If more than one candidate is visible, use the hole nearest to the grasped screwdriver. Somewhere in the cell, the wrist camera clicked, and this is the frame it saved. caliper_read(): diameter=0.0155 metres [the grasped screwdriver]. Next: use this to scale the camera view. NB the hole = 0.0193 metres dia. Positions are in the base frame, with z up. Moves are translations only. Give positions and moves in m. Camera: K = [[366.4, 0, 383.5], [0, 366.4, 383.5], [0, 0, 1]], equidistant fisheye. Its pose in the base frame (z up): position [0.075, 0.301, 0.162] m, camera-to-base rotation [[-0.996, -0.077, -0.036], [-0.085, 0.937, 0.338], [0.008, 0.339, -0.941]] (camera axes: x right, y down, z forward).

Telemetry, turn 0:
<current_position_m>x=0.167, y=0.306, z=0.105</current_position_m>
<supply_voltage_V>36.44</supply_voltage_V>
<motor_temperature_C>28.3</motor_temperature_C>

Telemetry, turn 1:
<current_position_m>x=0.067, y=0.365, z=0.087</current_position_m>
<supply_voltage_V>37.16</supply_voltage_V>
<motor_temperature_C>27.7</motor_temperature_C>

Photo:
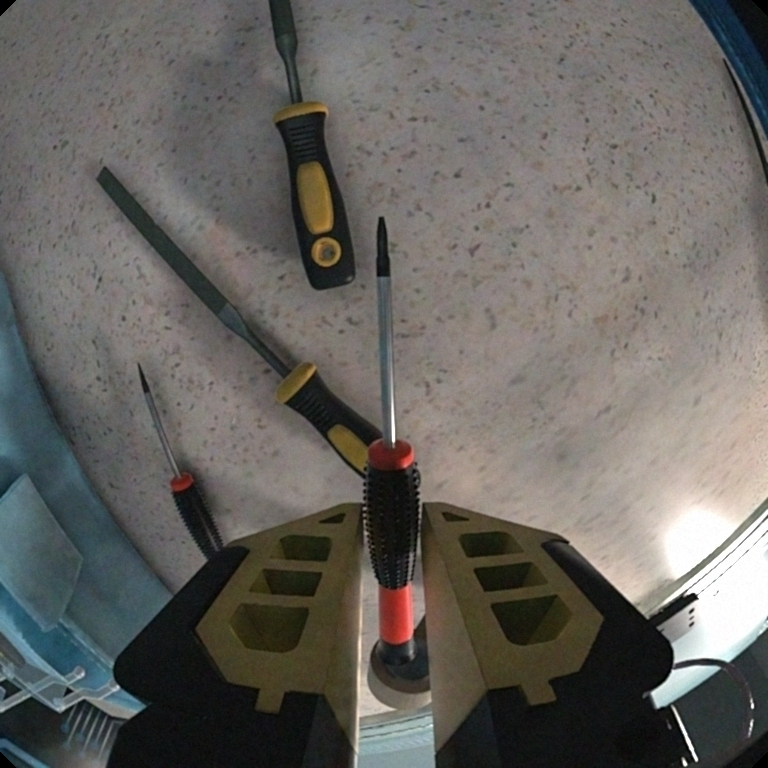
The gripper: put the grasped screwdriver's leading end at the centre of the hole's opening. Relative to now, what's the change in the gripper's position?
x=-0.005, y=0.001, z=0.003

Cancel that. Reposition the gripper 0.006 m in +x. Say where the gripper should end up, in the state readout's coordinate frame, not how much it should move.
x=0.073, y=0.365, z=0.087
